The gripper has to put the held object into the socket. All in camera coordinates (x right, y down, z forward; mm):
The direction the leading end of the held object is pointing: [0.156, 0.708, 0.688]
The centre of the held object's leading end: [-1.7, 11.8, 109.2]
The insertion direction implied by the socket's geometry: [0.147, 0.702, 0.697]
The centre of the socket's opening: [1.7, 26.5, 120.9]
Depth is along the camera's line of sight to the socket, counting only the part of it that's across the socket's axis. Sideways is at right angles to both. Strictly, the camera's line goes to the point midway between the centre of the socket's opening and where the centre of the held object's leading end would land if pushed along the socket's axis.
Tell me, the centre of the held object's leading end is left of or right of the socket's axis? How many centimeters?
left, 0.02 cm

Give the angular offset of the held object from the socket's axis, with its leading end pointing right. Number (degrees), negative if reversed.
0

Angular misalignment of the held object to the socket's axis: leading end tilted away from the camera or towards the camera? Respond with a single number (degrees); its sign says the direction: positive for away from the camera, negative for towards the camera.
-1

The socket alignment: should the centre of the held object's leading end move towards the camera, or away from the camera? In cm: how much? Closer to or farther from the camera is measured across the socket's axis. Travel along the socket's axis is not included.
towards, 0.22 cm
